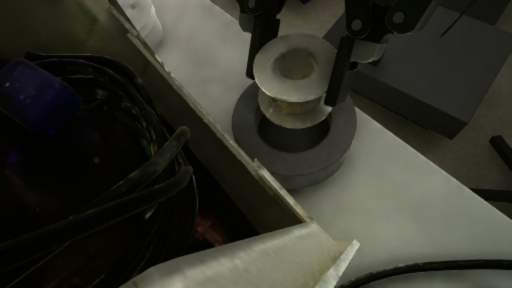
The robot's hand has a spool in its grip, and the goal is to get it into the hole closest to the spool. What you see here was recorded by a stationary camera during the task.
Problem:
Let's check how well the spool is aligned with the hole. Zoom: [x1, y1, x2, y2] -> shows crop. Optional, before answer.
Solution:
[180, 30, 370, 220]
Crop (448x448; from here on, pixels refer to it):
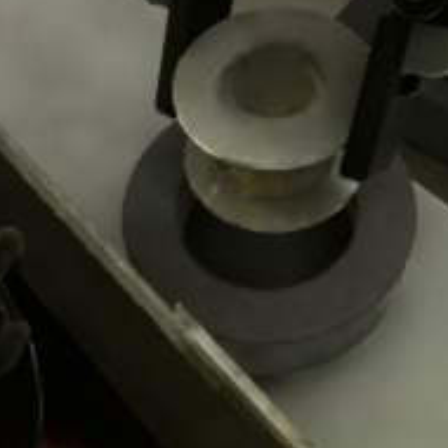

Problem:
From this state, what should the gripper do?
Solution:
Swing the spool's rear end 2° towards the camera, pivoting on its lower end. Move the spool 3 mm left and 14 mm towards the camera. Then slide it straight in.
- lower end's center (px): (274, 155)
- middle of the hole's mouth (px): (265, 205)
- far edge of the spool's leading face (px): (272, 86)
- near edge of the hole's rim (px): (267, 289)
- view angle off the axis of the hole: 30°
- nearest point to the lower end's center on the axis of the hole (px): (265, 197)
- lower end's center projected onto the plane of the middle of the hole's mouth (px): (274, 164)
